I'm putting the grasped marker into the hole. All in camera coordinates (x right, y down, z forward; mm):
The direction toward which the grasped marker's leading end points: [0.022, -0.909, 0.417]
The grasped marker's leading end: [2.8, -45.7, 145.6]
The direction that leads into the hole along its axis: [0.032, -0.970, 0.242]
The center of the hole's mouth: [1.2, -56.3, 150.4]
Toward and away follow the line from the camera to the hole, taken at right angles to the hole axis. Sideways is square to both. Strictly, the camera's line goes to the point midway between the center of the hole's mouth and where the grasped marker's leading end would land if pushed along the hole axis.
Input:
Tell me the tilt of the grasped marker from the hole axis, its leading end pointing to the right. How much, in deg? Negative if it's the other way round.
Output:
-1

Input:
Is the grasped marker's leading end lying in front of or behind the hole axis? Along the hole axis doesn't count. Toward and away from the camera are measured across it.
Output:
in front

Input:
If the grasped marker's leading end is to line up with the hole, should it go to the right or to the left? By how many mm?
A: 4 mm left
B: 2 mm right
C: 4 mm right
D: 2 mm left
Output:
D

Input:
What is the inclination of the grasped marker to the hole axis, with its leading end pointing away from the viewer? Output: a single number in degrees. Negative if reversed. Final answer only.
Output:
11
